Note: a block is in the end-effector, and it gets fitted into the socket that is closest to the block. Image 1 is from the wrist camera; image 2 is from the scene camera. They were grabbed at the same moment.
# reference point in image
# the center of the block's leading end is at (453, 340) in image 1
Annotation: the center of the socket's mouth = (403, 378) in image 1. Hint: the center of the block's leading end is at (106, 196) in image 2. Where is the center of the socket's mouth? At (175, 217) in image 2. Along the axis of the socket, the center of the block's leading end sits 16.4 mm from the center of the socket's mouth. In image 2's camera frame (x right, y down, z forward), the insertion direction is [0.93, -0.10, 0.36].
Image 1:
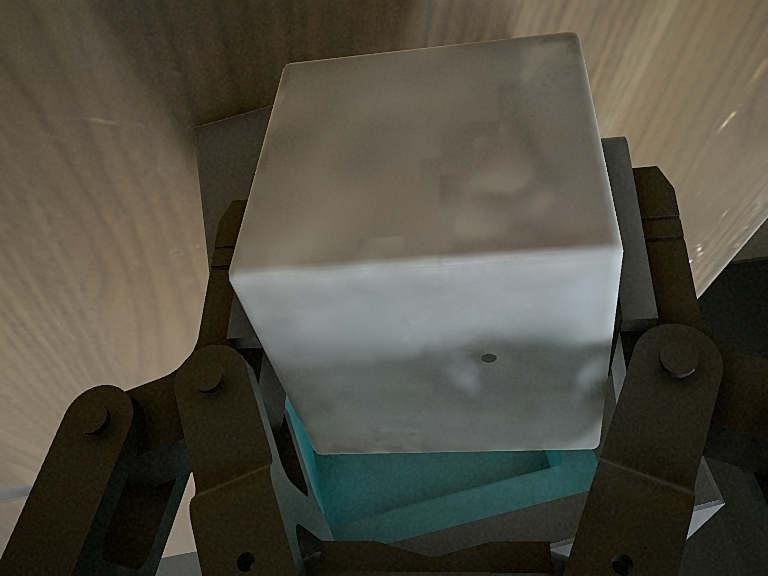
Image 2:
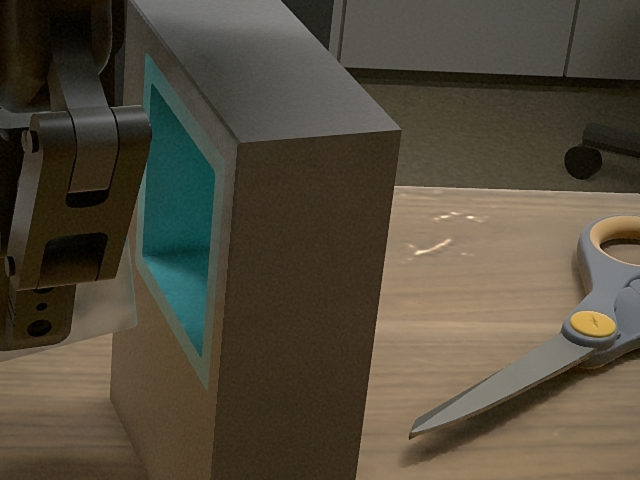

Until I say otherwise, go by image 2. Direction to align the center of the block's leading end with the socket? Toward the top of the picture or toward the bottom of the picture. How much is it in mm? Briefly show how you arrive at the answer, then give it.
Leading end at (106, 196), socket at (175, 217)
Gap along the axis ≈ 16.4 mm
Pushed straight in, it lands at (162, 191)
Its miss has a component of 27.3 px toward the top of the picture
Scale that way ≈ 3.58 px/mm
Offset = 27.3 / 3.58 = 7.6 mm
=> 7.6 mm down
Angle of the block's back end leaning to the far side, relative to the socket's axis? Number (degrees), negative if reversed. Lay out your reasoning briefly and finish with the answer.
If it were straight, the block would be seen about 76° from end-on
It's seen about 83° from end-on
Its back end leans 83 - 76 = 7° to the far side, so its leading end points to the near side
=> 7
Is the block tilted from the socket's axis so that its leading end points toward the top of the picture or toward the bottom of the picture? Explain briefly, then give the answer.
Leading end at (106, 196)
10 mm back along its center line: (71, 205)
If it were straight, that would be at (71, 199)
The difference has a component of 5.3 px toward the bottom of the picture
At about 3.61 px/mm, that's 5.3 / 3.61 = 1.5 mm
Its back end leans asin(1.5 / 10) = 9° that way, so its leading end points toward the top of the picture
=> up
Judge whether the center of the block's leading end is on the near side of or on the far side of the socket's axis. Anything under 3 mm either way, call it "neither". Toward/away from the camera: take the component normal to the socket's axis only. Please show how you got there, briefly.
Image 2: leading end at (106, 196), socket at (175, 217)
Image 1: leading end at (453, 340), socket at (403, 378)
Let g be the gap along the axis, d the offset away from image 2's camera, and s the offset downward in image 2
s ≈ -7.6 mm
In image 2 it looks 18.7 mm out along the axis: 0.96 g + 0.29 d = 18.7
In image 1 it looks 12.7 mm across the axis (right is positive): 0.91 d - 0.4 s = 12.7
Solving: g = 16.3 mm, d = 10.6 mm
=> far side
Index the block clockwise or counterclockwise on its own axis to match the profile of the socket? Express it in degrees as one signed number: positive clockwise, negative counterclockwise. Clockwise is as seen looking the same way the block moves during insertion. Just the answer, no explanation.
-14
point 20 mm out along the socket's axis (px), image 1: (390, 342)
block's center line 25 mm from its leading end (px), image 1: (440, 261)
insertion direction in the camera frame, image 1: [0.16, 0.49, 0.86]
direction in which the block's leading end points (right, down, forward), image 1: [0.16, 0.64, 0.75]
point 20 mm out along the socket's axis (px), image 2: (105, 224)
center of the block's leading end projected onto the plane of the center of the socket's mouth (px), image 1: (458, 370)
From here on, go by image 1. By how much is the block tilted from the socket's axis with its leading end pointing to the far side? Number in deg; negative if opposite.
-11
